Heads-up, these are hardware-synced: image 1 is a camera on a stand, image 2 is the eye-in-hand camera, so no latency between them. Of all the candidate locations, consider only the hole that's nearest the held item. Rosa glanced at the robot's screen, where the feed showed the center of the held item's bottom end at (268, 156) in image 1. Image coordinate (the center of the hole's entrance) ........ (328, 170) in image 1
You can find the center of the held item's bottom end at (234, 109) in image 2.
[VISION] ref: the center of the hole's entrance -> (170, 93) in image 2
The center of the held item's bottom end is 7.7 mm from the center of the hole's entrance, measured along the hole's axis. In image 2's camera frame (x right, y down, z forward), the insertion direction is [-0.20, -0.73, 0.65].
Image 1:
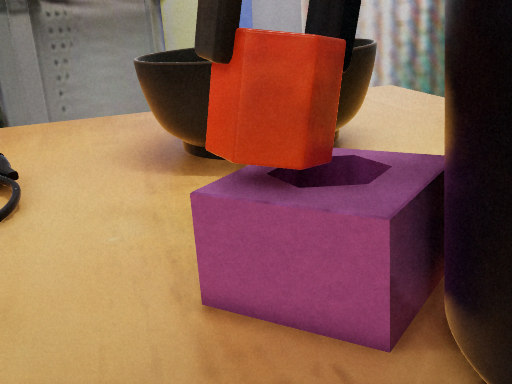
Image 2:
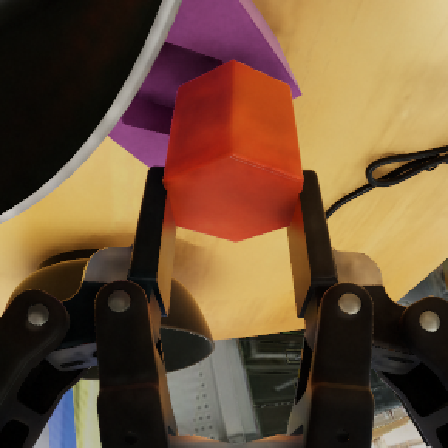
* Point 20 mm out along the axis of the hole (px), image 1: (326, 112)
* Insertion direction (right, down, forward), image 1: [0.07, 0.95, 0.30]
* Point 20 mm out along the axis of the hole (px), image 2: (174, 134)
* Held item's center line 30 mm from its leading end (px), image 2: (234, 178)
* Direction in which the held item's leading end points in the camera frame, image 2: [-0.03, -0.74, 0.67]
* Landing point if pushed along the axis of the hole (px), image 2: (230, 94)
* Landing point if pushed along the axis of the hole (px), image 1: (269, 179)
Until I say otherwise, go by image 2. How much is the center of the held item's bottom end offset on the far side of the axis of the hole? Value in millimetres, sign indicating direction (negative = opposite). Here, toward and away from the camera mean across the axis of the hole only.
5.6
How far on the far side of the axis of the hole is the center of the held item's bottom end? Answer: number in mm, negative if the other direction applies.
5.6
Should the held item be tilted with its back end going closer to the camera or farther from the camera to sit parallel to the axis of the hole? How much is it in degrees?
Farther, 1°
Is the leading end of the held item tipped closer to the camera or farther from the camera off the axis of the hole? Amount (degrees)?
Farther, 1°
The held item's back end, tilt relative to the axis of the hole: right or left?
Left
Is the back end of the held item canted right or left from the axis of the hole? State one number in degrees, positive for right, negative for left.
-10
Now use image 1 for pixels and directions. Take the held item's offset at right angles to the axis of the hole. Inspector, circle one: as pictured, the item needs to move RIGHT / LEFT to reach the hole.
Right
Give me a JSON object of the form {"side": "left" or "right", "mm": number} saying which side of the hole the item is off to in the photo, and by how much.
{"side": "left", "mm": 20.3}
